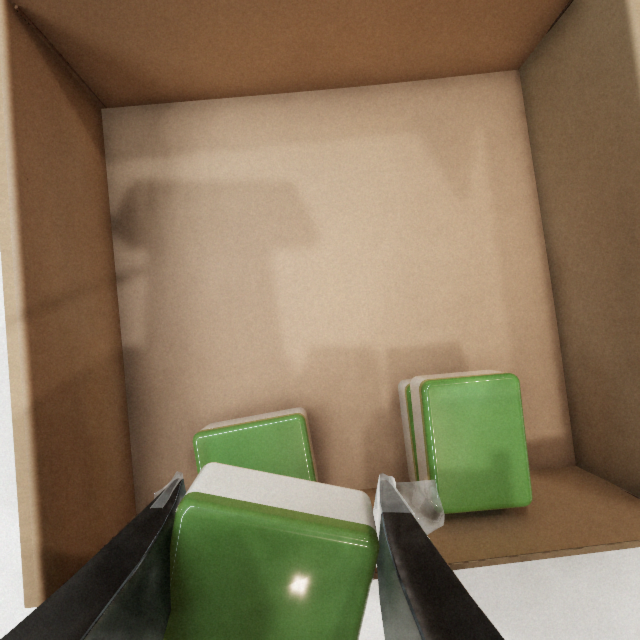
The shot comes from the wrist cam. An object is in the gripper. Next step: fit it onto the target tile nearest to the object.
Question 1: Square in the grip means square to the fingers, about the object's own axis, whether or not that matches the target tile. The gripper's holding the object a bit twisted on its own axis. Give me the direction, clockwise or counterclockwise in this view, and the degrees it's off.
Clockwise, 12°
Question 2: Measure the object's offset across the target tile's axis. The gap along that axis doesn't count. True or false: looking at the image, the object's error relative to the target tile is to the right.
True
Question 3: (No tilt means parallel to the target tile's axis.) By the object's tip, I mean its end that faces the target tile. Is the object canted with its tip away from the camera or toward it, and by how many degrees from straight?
Tip toward the camera, 9°
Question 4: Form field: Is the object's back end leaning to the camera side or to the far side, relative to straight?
The back end leans 9° to the far side.
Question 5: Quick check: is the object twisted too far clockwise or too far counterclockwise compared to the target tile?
clockwise
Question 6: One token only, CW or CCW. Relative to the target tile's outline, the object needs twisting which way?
CCW
